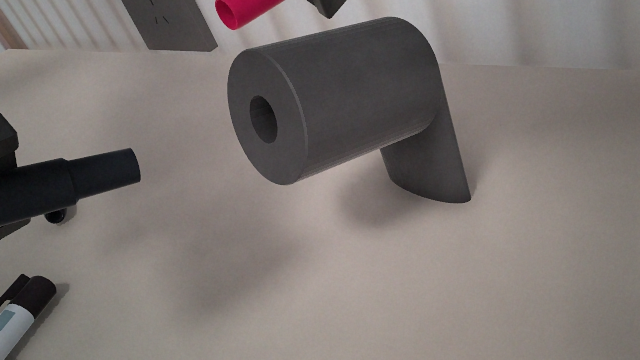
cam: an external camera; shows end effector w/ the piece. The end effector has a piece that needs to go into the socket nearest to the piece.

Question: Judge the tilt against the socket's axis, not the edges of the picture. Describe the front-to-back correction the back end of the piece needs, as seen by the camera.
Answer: Leaning toward the camera

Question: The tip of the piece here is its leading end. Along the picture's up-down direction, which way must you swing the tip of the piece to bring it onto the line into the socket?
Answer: Upward

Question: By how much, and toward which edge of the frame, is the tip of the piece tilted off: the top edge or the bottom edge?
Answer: 4° toward the bottom edge

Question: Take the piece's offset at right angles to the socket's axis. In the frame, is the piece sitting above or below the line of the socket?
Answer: Below

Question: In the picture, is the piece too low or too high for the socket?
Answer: It's too low in the picture.

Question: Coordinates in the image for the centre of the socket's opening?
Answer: [263, 119]

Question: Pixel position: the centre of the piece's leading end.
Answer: [134, 165]

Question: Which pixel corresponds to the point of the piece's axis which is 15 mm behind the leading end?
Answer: [63, 182]

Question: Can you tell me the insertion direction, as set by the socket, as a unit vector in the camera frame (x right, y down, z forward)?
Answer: [0.78, -0.32, 0.54]

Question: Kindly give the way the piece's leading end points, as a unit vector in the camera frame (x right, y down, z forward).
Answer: [0.82, -0.26, 0.51]

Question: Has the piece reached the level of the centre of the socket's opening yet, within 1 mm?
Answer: No

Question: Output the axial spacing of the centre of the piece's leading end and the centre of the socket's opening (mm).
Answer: 34.6

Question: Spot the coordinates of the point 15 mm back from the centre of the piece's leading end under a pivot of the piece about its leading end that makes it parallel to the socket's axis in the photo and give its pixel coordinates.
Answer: [65, 187]

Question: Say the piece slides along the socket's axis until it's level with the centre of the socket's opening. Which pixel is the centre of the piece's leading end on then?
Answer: [263, 123]

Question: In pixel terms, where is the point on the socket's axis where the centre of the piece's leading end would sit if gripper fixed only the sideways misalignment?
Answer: [133, 161]
